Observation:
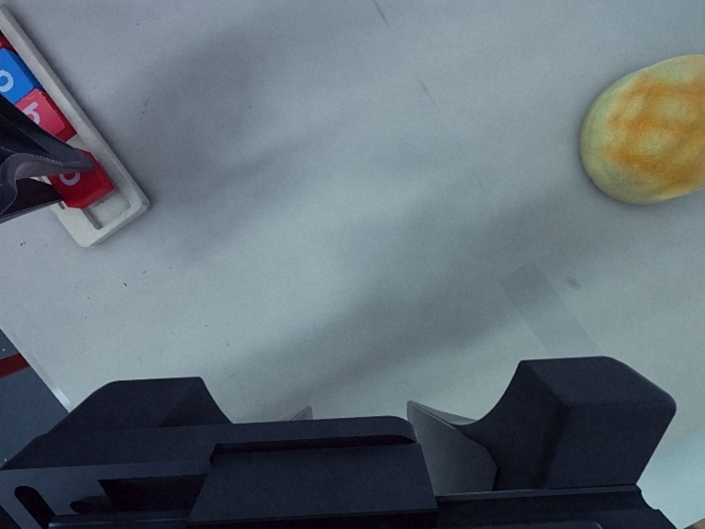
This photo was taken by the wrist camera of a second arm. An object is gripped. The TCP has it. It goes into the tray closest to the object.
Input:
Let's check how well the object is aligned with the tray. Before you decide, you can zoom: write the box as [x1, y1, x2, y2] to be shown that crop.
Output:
[10, 100, 210, 300]
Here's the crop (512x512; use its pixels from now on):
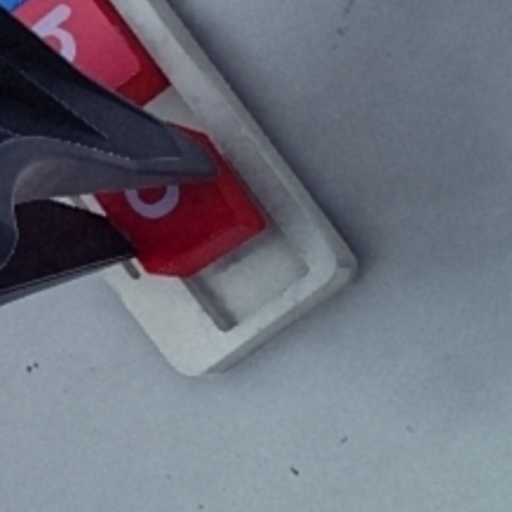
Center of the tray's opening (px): [191, 203]
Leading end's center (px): [193, 206]
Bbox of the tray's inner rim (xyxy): [67, 65, 313, 335]
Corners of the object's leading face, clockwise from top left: [116, 185], [204, 128], [270, 227], [183, 282]
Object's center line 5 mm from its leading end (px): [175, 202]
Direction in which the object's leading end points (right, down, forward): [0.00, -0.11, 0.99]

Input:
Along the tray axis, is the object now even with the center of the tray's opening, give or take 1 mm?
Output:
Yes
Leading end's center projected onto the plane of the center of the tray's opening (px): [196, 206]
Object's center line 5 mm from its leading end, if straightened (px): [175, 202]
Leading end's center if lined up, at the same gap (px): [189, 202]

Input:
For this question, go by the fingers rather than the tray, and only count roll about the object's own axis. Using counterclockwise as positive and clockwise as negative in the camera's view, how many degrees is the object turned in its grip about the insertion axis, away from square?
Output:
-11°

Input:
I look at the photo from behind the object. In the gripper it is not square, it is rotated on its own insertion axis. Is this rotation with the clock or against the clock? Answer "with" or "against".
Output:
with

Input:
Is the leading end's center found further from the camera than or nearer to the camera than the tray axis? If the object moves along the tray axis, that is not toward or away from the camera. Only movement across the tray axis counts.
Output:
Nearer

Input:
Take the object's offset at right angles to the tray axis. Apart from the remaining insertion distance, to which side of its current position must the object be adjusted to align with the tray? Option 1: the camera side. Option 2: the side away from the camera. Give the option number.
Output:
2

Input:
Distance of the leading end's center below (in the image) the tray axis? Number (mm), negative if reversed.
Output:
0.8

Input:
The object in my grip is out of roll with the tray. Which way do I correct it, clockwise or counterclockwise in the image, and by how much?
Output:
Counterclockwise, by 3°.

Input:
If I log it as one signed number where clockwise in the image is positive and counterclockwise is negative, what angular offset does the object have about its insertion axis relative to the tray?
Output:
3°
